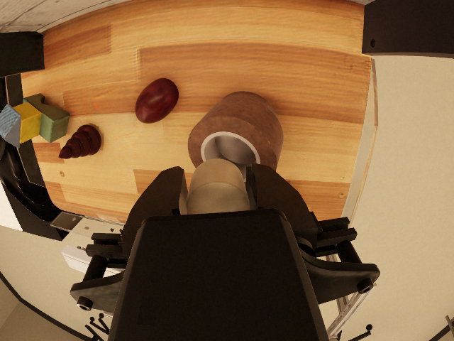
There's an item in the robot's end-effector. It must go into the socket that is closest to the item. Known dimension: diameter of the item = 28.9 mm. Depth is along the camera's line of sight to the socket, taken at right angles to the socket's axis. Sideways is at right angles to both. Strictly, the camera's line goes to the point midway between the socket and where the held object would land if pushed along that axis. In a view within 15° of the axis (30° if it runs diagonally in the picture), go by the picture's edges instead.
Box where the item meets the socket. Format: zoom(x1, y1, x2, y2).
zoom(140, 100, 290, 250)
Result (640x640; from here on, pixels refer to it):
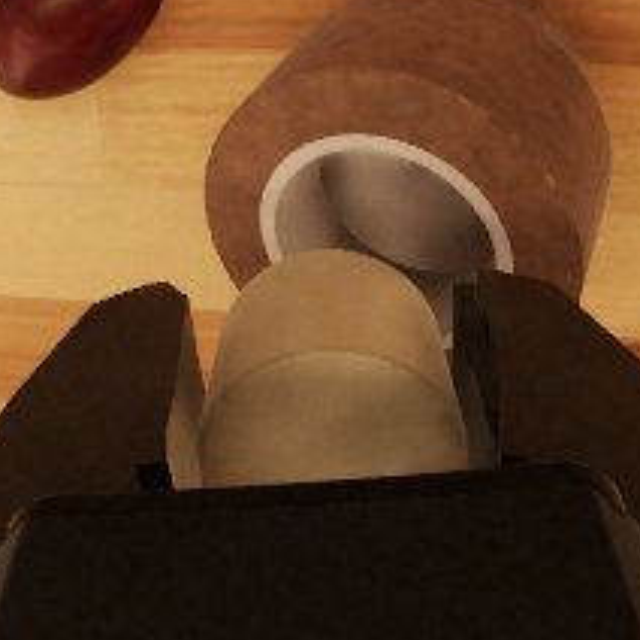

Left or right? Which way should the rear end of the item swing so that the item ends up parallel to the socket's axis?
left

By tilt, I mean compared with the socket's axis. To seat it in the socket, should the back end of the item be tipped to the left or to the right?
left

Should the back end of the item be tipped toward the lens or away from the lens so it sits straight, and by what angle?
Away from the lens, 27°

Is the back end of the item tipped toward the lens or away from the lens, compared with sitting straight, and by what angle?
Toward the lens, 27°
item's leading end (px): [329, 352]
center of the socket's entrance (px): [382, 251]
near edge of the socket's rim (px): [427, 168]
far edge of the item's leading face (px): [292, 441]
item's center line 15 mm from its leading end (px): [330, 406]
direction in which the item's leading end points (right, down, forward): [-0.05, -0.38, 0.93]
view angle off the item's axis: 25 degrees
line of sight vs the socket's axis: 42 degrees
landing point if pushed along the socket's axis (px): [383, 254]
